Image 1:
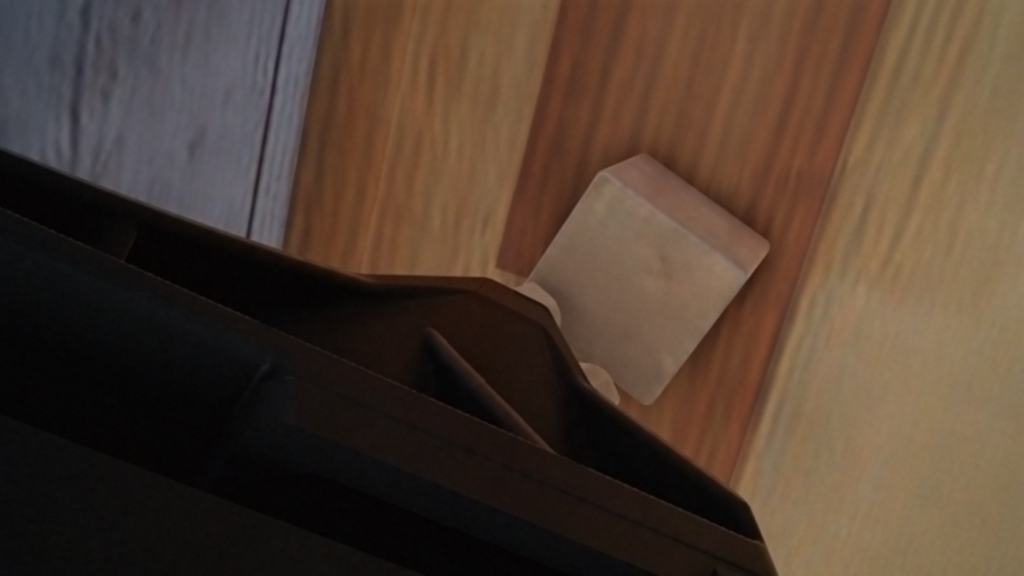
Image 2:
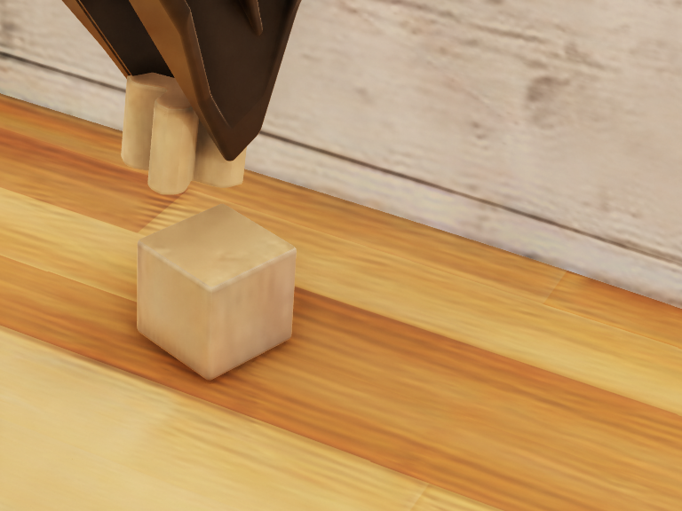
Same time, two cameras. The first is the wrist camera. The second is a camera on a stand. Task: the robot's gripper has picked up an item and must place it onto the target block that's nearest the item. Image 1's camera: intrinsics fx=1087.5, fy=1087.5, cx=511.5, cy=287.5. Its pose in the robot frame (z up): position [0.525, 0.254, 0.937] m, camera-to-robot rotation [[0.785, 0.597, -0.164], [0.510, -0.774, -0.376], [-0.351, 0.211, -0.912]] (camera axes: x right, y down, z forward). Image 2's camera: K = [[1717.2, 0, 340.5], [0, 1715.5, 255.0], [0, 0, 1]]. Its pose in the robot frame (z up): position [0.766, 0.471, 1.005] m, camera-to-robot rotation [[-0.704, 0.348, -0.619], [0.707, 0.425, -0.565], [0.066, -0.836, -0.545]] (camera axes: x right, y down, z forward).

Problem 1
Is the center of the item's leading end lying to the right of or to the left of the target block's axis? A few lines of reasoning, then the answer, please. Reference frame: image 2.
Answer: Leading end at [180, 171], target block at [217, 242]
Gap along the axis ≈ 11.8 mm
Pushed straight on, it lands at [179, 209]
Its miss has a component of 38.1 px to the left
Scale that way ≈ 3.8 px/mm
Offset = 38.1 / 3.8 = 10.0 mm
=> left
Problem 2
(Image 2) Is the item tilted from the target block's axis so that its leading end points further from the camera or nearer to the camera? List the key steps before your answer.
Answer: If it were straight, the item would be seen about 59° from end-on
It's seen about 65° from end-on
Its tail end leans 65 - 59 = 6° further from the camera, so its leading end points nearer to the camera
=> nearer
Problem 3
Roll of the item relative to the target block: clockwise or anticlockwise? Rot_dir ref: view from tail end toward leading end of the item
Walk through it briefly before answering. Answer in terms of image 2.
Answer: Across its leading end, its midline runs from [136, 177] to [223, 165]
Matched to the target block, that would run from [143, 182] to [216, 161]
So it's rolled about 14° clockwise
=> clockwise
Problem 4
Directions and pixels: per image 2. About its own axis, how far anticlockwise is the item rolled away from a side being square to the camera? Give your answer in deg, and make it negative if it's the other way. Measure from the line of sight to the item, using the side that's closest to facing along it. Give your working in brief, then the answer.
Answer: Across its leading end, its midline runs from [136, 177] to [223, 165]
Square to the camera, that would run from [132, 167] to [228, 176]
So it's rolled about 29° anticlockwise
=> +29
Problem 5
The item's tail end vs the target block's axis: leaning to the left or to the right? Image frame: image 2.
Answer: right
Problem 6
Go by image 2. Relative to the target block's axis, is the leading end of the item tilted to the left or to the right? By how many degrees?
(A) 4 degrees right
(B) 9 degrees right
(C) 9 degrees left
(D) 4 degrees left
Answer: D
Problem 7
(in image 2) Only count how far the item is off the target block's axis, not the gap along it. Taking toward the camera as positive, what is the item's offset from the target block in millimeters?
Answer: -15.7 mm
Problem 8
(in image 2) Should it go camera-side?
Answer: Yes.
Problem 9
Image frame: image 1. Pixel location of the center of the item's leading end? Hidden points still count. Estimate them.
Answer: [530, 380]
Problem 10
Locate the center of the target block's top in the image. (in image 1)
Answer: [623, 291]
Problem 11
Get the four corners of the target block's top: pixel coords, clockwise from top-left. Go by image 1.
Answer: [599, 167], [749, 276], [647, 411], [508, 305]
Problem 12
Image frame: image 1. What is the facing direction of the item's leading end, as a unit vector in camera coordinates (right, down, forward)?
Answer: [0.45, -0.16, 0.88]
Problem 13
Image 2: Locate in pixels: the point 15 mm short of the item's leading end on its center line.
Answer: [185, 119]
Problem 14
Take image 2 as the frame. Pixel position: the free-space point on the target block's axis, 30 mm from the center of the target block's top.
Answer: [220, 142]
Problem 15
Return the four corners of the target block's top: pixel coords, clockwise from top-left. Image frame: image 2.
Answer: [134, 238], [222, 199], [299, 246], [211, 288]
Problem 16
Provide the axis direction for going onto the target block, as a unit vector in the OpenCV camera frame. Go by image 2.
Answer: [-0.07, 0.84, 0.54]
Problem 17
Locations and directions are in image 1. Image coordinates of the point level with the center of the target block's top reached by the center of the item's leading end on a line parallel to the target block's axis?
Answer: [553, 361]
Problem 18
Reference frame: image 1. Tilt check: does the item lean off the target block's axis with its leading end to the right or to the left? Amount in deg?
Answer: 6 degrees right
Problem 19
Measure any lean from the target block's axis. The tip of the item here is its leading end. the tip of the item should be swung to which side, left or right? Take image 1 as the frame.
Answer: left
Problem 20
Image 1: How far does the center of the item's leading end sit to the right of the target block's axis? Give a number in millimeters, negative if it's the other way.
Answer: -12.5
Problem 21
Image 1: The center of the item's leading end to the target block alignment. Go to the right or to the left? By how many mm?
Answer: 12.5 mm right
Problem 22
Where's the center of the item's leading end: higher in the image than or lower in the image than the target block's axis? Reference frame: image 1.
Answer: lower
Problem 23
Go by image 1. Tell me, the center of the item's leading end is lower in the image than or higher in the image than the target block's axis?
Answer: lower
